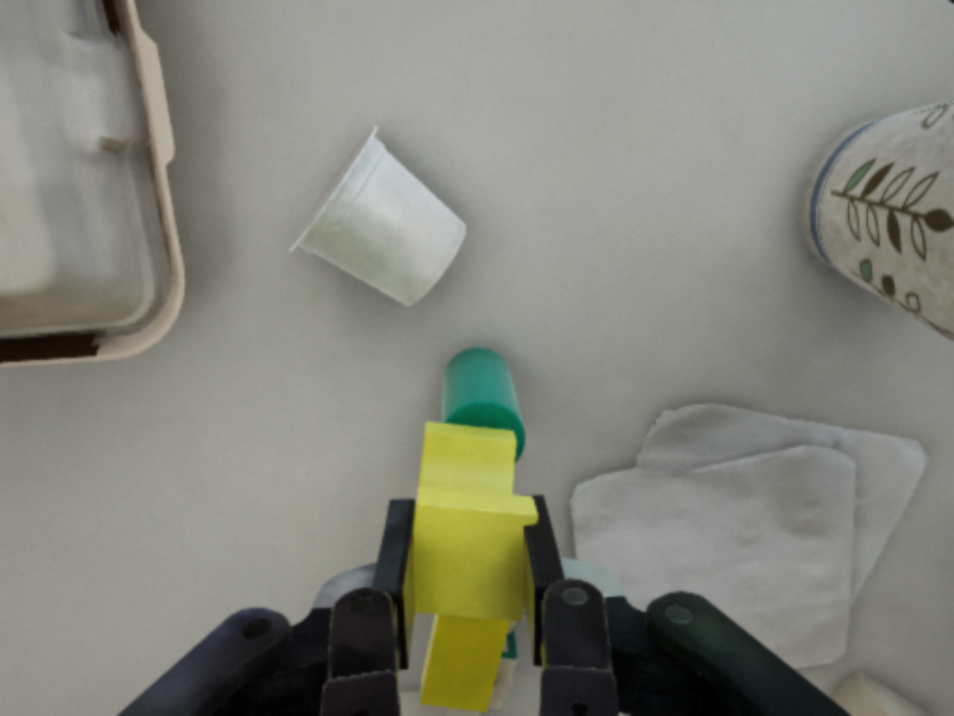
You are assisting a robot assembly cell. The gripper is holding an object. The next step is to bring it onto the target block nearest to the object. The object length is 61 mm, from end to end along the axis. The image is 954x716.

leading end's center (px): (464, 467)
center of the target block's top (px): (483, 441)
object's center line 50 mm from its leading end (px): (469, 542)
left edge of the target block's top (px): (440, 443)
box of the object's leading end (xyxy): [416, 420, 514, 511]
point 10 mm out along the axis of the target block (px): (484, 455)
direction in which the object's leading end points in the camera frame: [-0.04, -0.22, 0.97]
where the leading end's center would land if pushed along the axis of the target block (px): (464, 464)
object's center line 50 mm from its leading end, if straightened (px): (466, 558)

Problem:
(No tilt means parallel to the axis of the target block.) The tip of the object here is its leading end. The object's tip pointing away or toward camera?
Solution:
away

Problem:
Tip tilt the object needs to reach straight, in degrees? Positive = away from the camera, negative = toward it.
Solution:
-5.4°

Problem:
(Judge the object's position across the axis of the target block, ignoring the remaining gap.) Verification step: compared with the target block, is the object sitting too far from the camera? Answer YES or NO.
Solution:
YES

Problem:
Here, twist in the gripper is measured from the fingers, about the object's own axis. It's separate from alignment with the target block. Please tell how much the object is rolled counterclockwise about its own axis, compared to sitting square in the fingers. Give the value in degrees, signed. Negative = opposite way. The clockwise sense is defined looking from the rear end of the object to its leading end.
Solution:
-8.4
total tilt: 5.5°
